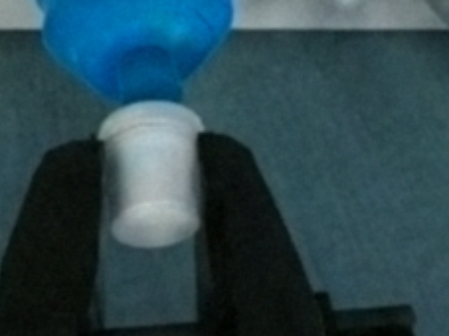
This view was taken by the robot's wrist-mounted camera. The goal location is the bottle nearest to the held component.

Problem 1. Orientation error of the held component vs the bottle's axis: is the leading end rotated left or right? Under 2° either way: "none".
Right
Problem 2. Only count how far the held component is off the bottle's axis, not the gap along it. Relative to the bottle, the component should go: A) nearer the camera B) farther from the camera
A
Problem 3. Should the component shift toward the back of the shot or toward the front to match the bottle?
Toward the front
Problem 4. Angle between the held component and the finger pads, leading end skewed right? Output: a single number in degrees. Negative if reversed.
-1.1
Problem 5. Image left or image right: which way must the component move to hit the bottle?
Image right
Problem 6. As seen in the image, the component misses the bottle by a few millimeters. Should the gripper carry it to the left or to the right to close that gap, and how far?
To the right, 1.8 mm
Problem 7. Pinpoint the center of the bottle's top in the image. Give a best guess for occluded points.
[153, 100]
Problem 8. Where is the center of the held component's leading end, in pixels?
[151, 133]
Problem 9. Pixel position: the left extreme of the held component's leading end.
[99, 139]
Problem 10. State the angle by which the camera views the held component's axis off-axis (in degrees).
53.1°
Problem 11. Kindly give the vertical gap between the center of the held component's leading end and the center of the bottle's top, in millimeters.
8.1 mm
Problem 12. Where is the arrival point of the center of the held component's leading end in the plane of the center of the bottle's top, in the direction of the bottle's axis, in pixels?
[147, 107]
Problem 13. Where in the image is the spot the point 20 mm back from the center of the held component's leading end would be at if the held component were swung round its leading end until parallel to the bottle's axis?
[165, 207]
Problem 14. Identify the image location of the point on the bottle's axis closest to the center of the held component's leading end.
[158, 125]
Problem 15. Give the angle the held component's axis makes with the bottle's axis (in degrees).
6.2°
